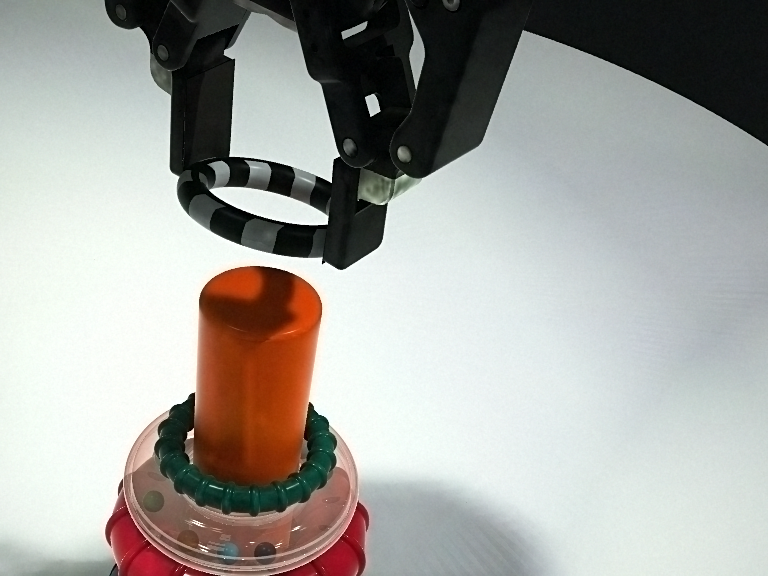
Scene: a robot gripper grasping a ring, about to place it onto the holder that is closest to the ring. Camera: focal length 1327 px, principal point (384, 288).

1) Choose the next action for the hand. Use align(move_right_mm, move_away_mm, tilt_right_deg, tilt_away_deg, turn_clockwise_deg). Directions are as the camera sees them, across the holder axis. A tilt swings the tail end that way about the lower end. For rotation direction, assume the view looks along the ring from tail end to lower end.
align(0.2, -0.7, -9, -10, 0)
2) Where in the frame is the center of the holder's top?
(261, 296)
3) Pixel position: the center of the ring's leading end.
(268, 219)
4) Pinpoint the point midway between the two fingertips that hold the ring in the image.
(272, 223)
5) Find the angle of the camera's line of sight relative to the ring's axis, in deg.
68 degrees
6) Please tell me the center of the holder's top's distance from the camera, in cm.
43.6 cm
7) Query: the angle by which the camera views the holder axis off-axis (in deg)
54 degrees
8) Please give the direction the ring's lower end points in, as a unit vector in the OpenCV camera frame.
[-0.27, 0.88, 0.40]
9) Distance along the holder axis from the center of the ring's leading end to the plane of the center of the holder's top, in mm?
29 mm
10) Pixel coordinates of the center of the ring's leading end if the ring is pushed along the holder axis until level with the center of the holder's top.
(261, 295)
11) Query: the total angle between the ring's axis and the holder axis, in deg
13 degrees
